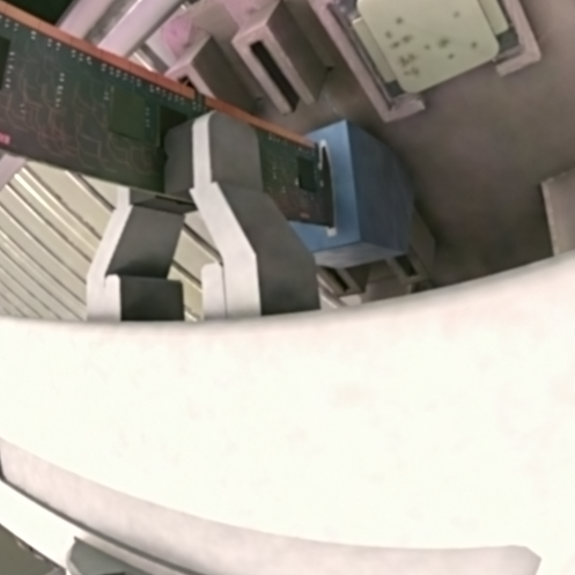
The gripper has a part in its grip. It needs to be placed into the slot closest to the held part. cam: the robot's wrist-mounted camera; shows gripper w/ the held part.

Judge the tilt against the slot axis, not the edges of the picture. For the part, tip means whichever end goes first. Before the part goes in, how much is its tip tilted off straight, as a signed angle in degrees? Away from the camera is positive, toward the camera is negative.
+3°
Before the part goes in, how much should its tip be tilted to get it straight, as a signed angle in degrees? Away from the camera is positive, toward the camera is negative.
-3°
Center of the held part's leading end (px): [322, 184]
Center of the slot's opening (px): [327, 186]
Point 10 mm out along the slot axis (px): [312, 180]
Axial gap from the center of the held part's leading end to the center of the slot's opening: 3.3 mm
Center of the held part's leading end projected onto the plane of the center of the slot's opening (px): [327, 186]
